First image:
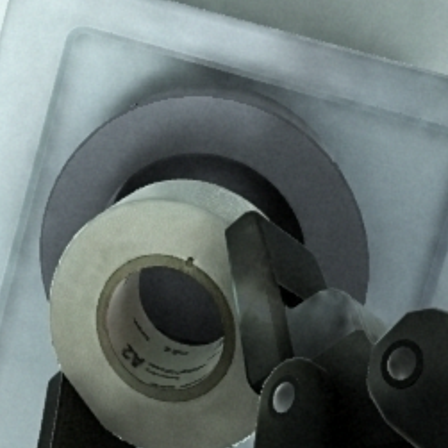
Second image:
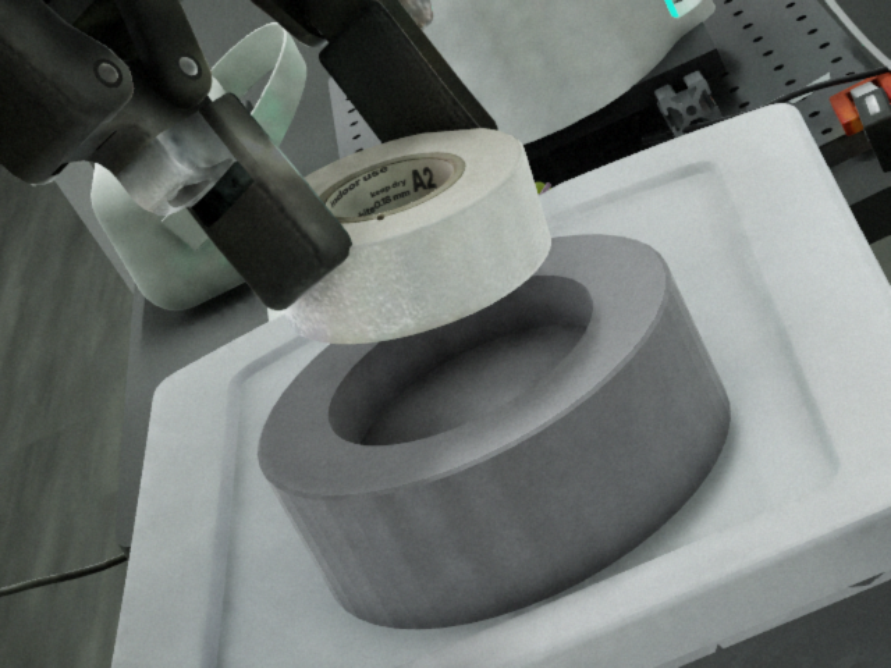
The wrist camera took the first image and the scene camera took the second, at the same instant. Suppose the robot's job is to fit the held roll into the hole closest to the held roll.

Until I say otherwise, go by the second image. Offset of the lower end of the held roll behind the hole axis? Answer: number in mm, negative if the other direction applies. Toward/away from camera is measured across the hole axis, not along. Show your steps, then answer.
The second image: leading end at (418, 277), hole at (459, 357)
The first image: leading end at (189, 291), hole at (198, 259)
Let g be the gap along the axis, d the offset away from the second image's camera, and s the offset to the right in the second image
s ≈ 0.1 mm
In the second image it looks 17.6 mm out along the axis: 0.91 g + 0.41 d = 17.6
In the first image it looks 7.7 mm out along the axis: 0.36 g + 0.92 d + 0.17 s = 7.7
Solving: g = 18.9 mm, d = 1.0 mm
So: +1.0
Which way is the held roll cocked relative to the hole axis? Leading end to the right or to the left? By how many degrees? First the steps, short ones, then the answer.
Leading end at (418, 277)
20 mm back along its center line: (388, 186)
If it were straight, that would be at (374, 192)
The difference has a component of 15.3 px to the right
At about 5.16 px/mm, that's 15.3 / 5.16 = 3.0 mm
Its rear end leans asin(3.0 / 20) = 9° that way, so its leading end points to the left
So: 9° left
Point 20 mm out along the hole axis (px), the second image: (416, 274)
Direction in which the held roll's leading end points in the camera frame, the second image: [0.29, 0.87, 0.39]
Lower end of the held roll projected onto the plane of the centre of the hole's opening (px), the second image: (458, 355)
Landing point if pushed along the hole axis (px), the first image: (197, 262)
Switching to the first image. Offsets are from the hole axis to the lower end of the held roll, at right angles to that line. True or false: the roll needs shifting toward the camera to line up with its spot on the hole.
True
